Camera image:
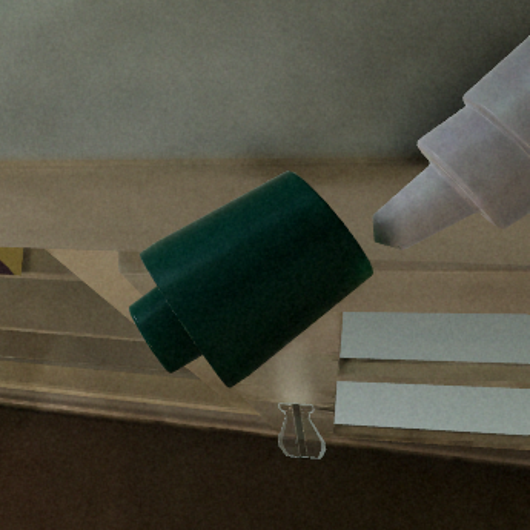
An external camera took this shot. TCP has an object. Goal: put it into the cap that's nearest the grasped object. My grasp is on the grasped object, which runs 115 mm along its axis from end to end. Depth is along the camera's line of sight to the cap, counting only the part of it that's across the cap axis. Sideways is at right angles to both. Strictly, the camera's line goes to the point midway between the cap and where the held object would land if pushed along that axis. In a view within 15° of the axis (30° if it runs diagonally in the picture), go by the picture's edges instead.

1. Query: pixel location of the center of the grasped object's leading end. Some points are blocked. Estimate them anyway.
(374,241)
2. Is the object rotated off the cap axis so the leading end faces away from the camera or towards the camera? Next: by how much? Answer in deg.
13° away
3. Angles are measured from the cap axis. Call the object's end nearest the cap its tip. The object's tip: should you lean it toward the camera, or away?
toward
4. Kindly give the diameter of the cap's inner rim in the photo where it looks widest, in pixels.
117
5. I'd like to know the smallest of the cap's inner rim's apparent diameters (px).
16
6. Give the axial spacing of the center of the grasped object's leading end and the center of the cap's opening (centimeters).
0.29
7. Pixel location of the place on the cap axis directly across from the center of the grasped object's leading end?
(348,208)
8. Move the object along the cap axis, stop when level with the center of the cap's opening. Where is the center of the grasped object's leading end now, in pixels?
(355,254)
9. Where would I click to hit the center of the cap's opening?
(329,220)
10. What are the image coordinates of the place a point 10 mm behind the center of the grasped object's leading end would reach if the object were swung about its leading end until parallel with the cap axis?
(440,198)
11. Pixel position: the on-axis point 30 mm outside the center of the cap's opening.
(526,89)
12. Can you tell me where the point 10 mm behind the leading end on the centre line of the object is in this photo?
(442,195)
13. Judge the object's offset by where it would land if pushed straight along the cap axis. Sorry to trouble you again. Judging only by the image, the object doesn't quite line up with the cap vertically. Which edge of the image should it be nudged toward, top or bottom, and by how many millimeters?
Top, 4.7 mm
